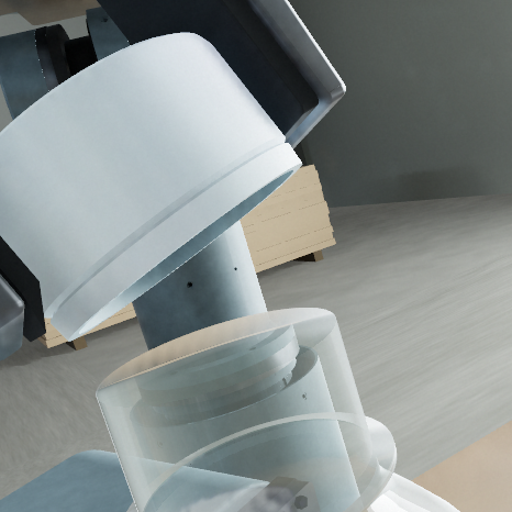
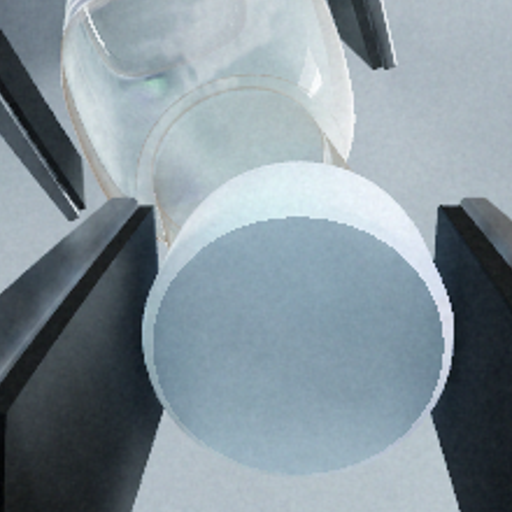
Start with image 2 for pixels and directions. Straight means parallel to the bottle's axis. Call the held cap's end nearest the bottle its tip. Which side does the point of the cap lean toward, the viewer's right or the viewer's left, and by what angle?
The viewer's right, 10°

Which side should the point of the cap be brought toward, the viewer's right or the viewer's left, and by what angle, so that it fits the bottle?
The viewer's left, 10°

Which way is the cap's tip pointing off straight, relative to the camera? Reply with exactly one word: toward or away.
away

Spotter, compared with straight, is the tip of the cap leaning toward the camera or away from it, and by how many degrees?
Away from the camera, 21°
